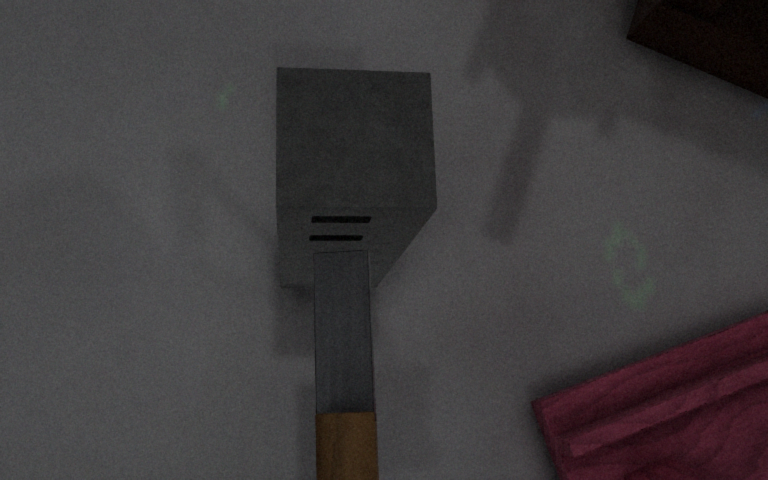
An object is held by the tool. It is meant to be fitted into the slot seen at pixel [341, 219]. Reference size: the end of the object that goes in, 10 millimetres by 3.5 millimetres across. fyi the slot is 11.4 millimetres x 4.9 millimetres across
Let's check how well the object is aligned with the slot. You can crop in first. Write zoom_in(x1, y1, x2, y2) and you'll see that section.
zoom_in(150, 130, 460, 440)
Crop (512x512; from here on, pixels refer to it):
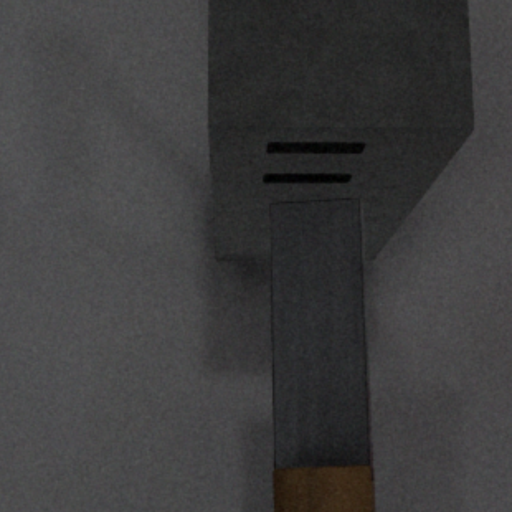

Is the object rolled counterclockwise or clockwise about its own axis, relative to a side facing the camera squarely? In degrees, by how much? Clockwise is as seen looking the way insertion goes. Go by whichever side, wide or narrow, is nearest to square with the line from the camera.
Counterclockwise, 8°

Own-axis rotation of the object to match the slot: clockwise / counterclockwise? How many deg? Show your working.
Across its leading end, its midline runs from (271, 205) to (361, 200)
Matched to the slot, that would run from (270, 203) to (361, 202)
So it's rolled about 12° counterclockwise
So: Clockwise, 12°

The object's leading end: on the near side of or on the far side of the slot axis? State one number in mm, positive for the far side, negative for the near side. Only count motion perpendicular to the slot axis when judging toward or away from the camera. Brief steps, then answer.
Leading end at (316, 202), slot at (315, 148)
Gap along the axis ≈ 7.9 mm
Pushed straight in, it lands at (315, 133)
Its miss has a component of 14.3 px to the near side
Scale that way ≈ 2.33 px/mm
Offset = 14.3 / 2.33 = 6.1 mm
So: -6.1
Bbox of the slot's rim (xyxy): [266, 142, 366, 153]
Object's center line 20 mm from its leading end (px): (321, 387)
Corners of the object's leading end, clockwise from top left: (268, 202), (359, 196), (363, 203), (273, 208)
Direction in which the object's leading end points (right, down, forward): [-0.04, -0.97, 0.23]
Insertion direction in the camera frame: [-0.03, -0.97, 0.23]
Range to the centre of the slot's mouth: 13.1 cm
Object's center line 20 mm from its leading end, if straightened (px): (319, 388)
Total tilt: 1°
